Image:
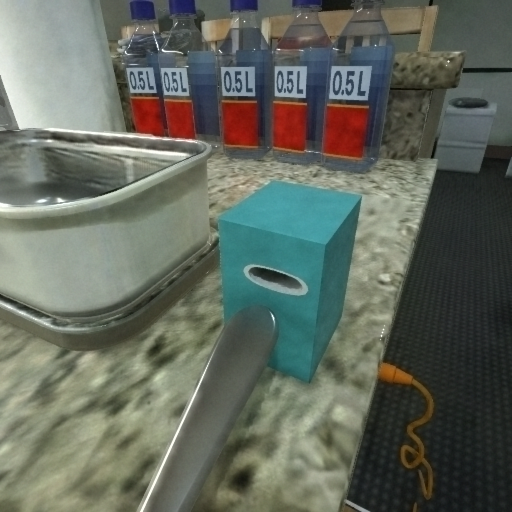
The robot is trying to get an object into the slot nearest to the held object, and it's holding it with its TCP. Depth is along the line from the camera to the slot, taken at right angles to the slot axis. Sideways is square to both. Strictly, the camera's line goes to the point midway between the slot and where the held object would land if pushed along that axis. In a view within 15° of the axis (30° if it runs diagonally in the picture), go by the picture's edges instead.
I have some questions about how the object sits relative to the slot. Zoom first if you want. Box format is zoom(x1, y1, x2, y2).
zoom(40, 180, 330, 470)
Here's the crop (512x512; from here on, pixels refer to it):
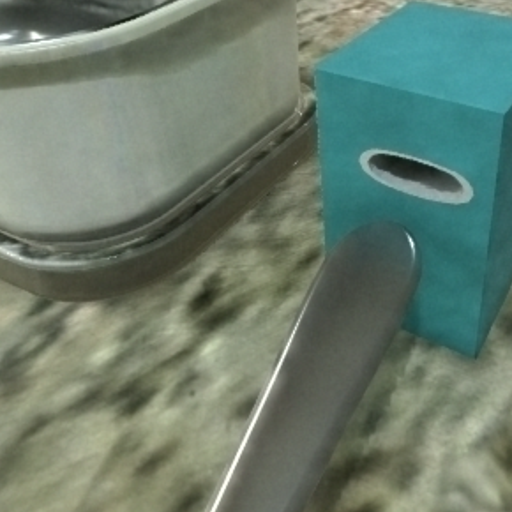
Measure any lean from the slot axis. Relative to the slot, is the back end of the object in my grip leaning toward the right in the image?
Yes
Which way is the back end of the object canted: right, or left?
It's canted right.
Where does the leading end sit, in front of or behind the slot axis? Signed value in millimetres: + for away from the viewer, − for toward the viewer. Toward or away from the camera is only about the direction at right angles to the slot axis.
+8.2
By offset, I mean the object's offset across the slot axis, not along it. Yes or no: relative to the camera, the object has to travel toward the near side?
Yes
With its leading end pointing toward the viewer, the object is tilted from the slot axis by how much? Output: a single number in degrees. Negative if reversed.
+6
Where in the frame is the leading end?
[394, 223]
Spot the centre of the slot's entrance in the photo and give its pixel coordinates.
[414, 176]
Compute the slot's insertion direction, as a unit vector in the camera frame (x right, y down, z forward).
[0.47, -0.45, 0.76]
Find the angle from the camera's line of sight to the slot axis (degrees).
41
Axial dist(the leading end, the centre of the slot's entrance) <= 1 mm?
No
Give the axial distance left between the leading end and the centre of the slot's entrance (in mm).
5.8
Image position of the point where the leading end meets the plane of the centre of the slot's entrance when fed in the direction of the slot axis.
[407, 208]
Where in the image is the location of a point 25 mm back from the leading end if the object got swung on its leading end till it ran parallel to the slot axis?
[330, 304]
